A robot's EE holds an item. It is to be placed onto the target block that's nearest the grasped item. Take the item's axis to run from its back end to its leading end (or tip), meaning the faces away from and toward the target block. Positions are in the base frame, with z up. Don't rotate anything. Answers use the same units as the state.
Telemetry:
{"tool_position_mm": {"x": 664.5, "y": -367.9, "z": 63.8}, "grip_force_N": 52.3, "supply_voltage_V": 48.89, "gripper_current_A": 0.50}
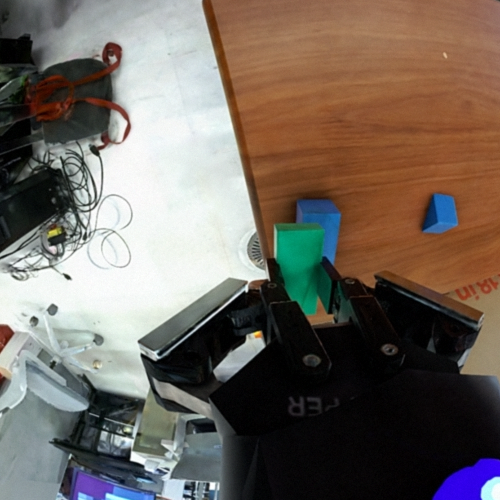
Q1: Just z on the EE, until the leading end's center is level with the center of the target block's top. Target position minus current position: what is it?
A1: {"x": 0.0, "y": 0.0, "z": -30.0}
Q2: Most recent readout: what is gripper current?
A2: 0.50 A
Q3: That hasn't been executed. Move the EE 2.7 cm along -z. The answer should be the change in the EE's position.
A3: {"x": 0.0, "y": 0.0, "z": -27.0}
